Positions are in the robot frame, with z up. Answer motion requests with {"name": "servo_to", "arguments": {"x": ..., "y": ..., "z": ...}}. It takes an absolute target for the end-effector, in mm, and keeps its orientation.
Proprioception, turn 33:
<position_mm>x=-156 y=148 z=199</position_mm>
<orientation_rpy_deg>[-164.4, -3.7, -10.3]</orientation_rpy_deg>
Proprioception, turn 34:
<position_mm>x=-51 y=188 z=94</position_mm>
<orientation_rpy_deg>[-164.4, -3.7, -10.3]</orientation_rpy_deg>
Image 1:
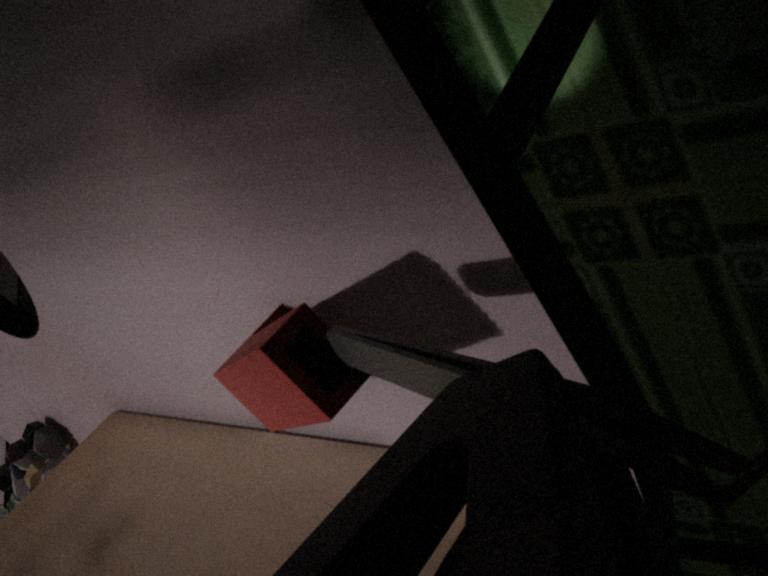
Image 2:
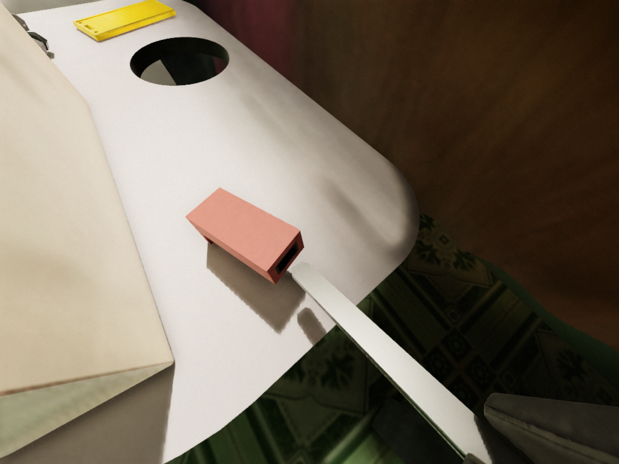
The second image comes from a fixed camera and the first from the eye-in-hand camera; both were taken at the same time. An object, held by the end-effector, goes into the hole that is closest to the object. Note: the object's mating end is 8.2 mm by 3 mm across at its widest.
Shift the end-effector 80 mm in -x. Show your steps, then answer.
Now at x=-51 y=188 z=94
Move by x=-80 y=0 z=0
x: -51 - 80 = -131
y: 188 + 0 = 188
z: 94 + 0 = 94
Answer: {"name": "servo_to", "arguments": {"x": -131, "y": 188, "z": 94}}
